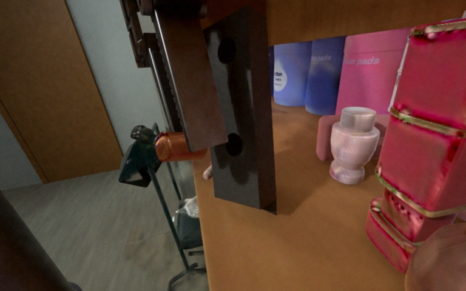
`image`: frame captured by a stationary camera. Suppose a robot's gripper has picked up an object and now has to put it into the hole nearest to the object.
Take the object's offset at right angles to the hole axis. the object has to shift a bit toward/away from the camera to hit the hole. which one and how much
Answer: toward, 3 mm
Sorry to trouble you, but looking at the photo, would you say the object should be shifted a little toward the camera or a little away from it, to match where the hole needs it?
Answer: toward
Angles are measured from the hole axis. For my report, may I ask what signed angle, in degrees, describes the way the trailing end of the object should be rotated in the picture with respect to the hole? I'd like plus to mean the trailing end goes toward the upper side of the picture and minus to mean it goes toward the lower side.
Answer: -8°
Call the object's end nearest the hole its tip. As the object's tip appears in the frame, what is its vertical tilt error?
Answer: Tip tilted down
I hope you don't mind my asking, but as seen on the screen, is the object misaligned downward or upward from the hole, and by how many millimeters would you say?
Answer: Upward, 3 mm
